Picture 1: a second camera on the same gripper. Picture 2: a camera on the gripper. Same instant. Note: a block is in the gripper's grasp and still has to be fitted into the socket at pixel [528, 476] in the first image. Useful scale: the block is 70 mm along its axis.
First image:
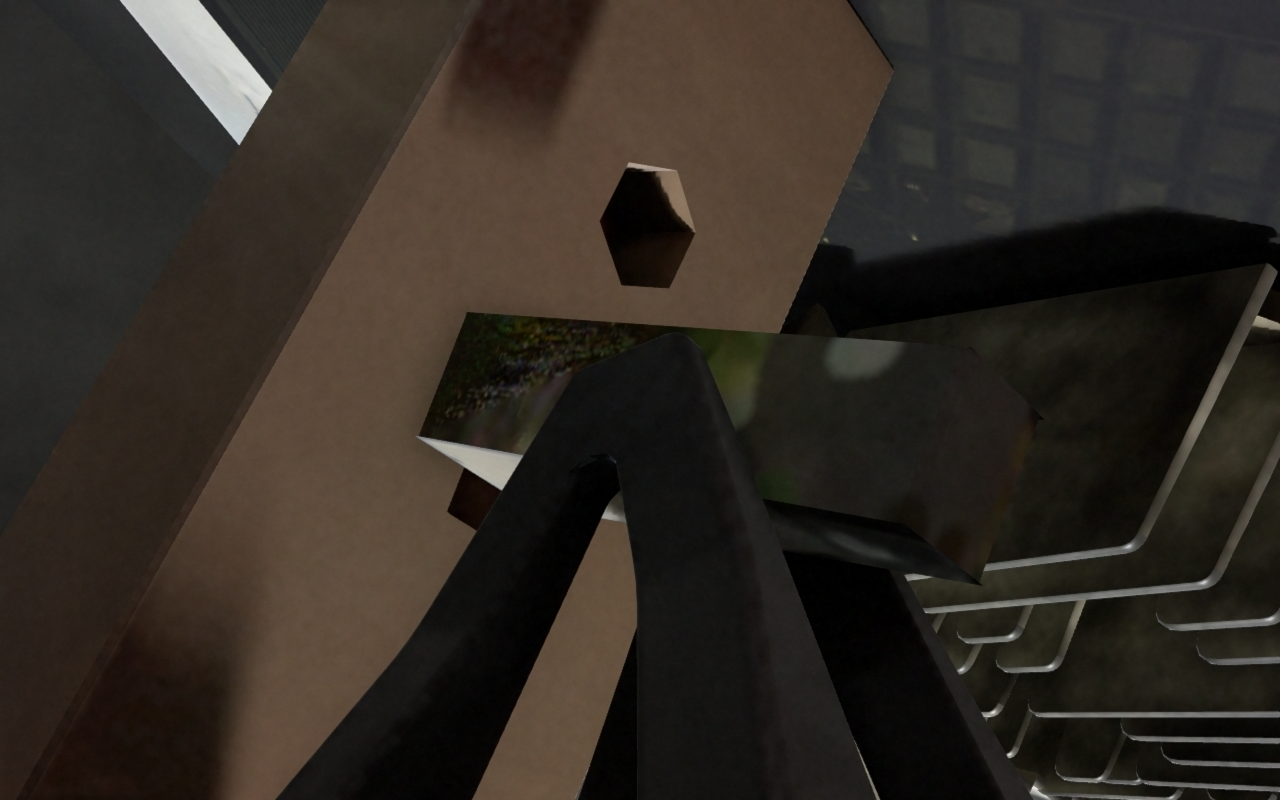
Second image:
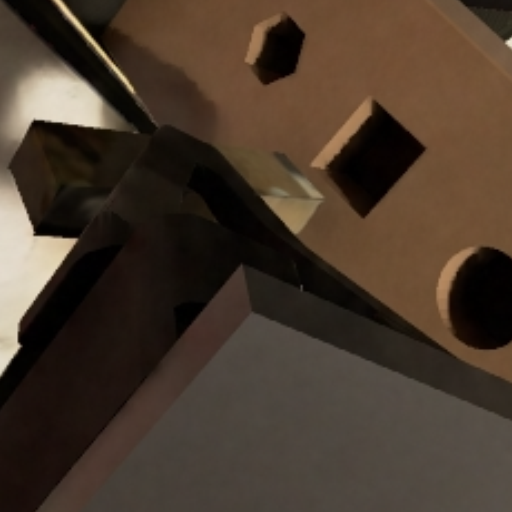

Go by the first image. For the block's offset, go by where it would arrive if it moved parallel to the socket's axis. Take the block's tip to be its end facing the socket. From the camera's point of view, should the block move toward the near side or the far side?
Toward the far side.
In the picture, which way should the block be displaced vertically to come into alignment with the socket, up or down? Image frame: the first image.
Down
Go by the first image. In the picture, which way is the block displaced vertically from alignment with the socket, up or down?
Up
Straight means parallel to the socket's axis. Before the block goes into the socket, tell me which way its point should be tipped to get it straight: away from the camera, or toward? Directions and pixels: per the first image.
Toward
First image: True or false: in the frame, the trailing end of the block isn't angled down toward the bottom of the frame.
True
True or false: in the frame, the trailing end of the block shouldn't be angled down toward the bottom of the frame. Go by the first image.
False
